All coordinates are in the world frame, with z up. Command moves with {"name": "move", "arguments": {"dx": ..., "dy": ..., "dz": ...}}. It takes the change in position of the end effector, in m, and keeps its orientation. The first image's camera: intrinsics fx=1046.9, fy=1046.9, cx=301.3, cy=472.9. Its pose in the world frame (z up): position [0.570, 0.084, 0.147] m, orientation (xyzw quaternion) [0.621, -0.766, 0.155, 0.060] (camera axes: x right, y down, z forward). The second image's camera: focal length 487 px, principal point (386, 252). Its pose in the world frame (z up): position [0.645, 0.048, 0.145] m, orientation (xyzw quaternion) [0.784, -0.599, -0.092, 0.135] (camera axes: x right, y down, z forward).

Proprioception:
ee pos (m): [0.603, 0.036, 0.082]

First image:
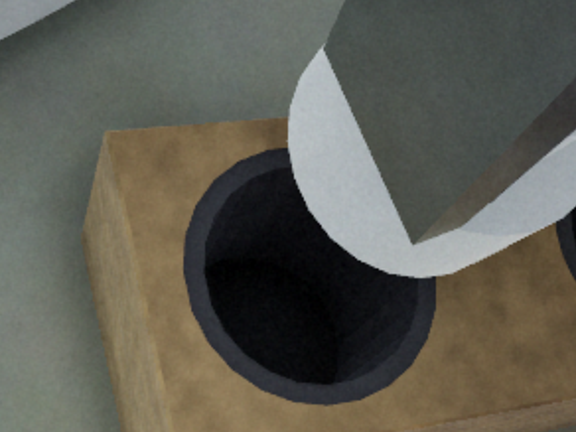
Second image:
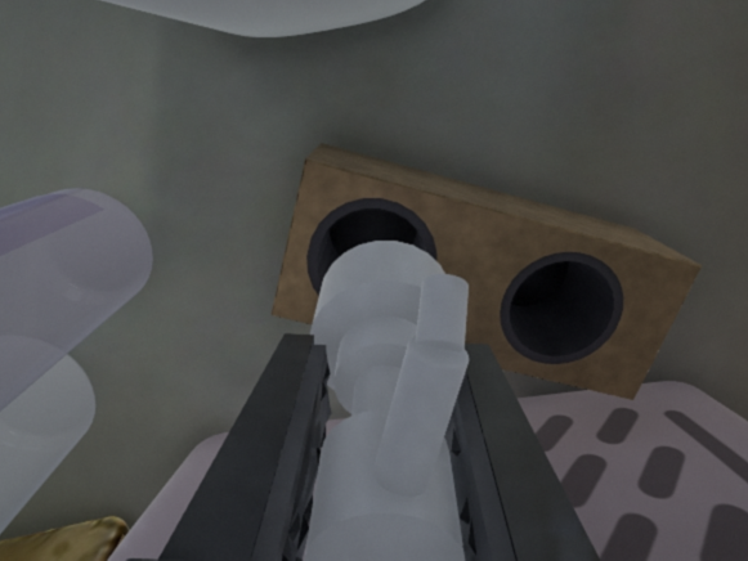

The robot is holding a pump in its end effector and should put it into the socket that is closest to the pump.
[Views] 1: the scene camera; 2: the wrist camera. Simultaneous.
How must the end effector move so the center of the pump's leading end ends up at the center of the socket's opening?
{"name": "move", "arguments": {"dx": -0.003, "dy": 0.002, "dz": -0.026}}

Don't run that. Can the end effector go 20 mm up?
{"name": "move", "arguments": {"dx": 0.000, "dy": 0.000, "dz": 0.020}}
